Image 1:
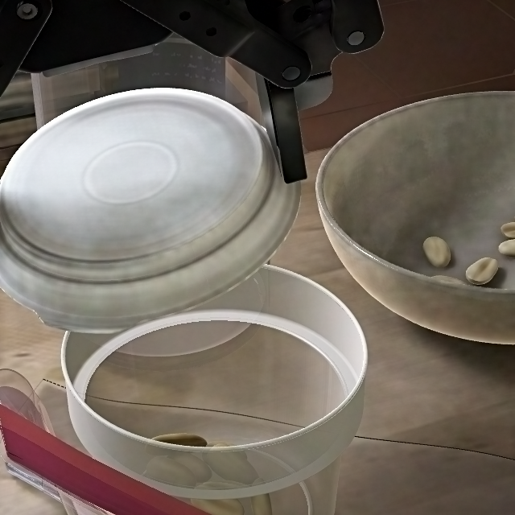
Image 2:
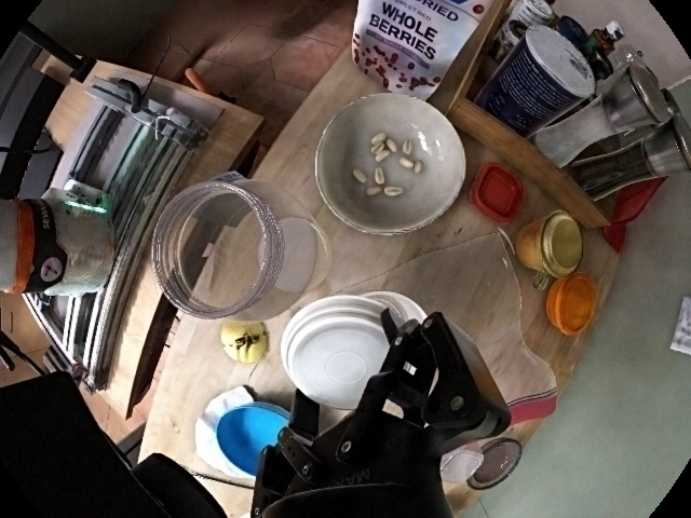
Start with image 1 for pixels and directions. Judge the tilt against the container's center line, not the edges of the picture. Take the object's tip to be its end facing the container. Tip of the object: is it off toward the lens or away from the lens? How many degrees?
Away from the lens, 9°
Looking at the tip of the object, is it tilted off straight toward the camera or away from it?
Away
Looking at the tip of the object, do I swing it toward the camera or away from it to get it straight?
Toward
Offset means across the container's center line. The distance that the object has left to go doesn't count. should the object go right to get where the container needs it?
yes
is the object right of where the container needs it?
no
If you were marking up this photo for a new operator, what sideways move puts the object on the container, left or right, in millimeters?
Right, 20.7 mm
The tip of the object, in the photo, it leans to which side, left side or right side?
right
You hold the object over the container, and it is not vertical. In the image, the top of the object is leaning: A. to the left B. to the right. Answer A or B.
A
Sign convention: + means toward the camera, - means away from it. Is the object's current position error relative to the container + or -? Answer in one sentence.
The error is -.
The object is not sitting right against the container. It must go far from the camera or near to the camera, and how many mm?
Near to the camera, by 19.3 mm.
